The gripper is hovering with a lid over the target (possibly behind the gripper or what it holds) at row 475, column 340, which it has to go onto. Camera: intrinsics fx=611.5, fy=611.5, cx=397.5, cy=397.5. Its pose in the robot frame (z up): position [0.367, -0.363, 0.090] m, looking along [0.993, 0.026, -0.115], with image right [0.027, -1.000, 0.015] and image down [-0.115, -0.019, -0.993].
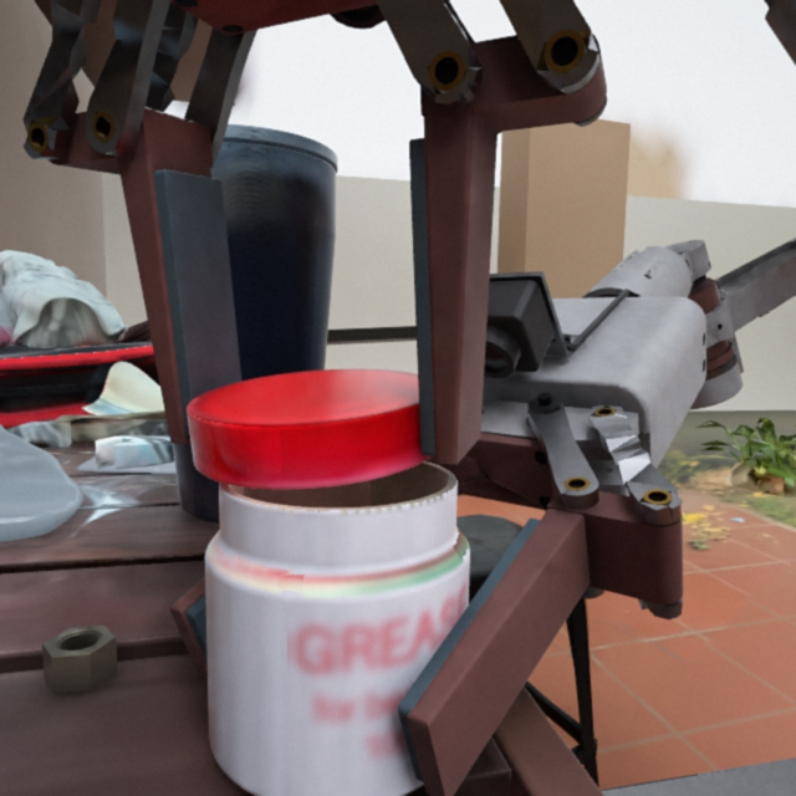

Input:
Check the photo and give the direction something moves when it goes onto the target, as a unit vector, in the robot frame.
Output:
[0.00, 0.00, -1.00]

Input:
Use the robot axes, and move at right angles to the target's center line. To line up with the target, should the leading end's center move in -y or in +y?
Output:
-y

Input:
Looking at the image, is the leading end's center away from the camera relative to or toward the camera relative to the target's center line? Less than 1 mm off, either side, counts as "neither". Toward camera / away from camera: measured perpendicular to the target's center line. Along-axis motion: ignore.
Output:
away

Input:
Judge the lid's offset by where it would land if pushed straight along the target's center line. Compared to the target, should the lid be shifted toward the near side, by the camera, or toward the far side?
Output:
Toward the near side, 7.5 mm.

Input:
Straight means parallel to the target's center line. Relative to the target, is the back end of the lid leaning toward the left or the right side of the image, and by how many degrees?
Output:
Toward the left side, 5 degrees

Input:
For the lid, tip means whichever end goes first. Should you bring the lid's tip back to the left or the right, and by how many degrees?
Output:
The left, 5°

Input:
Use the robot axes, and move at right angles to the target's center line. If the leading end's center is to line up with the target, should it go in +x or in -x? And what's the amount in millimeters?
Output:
6.8 mm -x

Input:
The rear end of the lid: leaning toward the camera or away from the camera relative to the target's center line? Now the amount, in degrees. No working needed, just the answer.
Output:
6° toward

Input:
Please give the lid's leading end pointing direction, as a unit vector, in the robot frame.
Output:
[0.11, -0.07, -0.99]
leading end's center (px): (321, 444)
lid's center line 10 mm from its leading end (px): (318, 402)
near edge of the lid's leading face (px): (320, 488)
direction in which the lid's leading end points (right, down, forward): [0.05, 0.97, 0.22]
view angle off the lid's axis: 73°
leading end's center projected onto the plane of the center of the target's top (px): (321, 468)
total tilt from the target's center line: 8°
